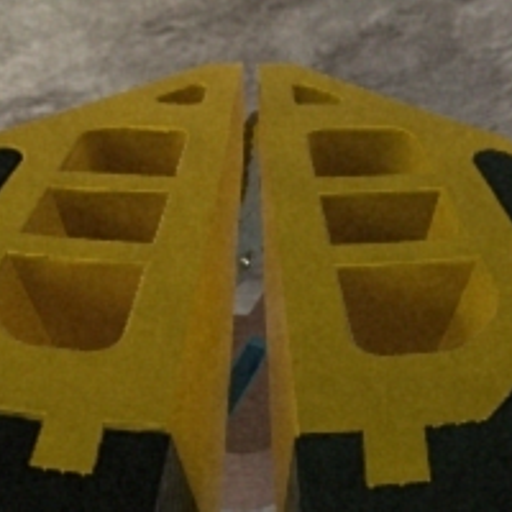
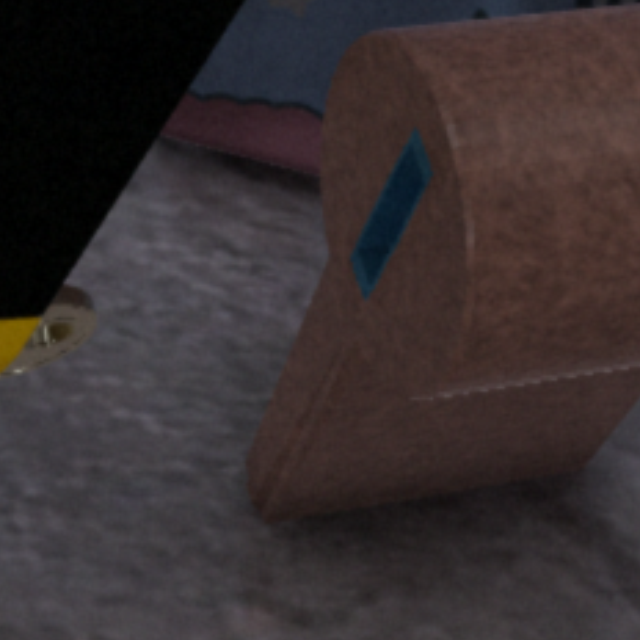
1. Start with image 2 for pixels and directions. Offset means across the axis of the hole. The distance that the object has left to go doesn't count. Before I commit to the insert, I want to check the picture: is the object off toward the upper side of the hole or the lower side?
It's off toward the lower side in the picture.

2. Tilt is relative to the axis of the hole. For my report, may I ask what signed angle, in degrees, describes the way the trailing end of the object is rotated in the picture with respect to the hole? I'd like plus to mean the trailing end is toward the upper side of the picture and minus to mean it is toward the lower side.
-8°

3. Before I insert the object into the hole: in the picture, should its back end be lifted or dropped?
Lifted

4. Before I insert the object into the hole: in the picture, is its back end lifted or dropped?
Dropped

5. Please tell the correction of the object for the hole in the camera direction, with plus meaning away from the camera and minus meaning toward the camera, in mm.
-3.8 mm

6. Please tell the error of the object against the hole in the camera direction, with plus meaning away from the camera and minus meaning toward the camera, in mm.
+3.8 mm

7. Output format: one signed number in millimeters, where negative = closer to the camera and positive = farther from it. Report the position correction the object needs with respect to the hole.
-3.8

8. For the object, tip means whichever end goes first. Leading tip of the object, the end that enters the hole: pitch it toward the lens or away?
Away
